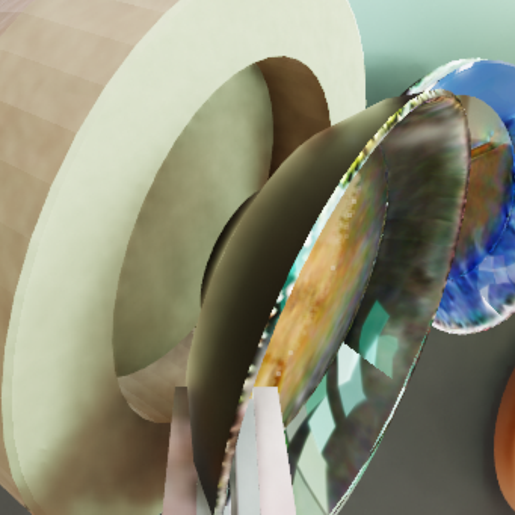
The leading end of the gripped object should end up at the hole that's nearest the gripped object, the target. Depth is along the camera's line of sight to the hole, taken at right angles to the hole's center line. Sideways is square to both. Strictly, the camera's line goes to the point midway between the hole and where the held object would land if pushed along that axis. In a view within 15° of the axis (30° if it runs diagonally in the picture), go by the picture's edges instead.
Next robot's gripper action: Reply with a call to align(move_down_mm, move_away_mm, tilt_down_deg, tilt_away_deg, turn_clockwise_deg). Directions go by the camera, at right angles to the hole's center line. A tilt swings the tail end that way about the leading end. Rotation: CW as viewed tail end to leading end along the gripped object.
align(-3.6, -0.5, -3, 0, 0)
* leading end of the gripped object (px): (248, 257)
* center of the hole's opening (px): (244, 234)
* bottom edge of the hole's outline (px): (165, 423)
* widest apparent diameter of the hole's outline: 389 px
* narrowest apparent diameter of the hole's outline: 173 px
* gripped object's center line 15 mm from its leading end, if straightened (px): (316, 289)
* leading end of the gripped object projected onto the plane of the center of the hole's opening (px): (238, 252)
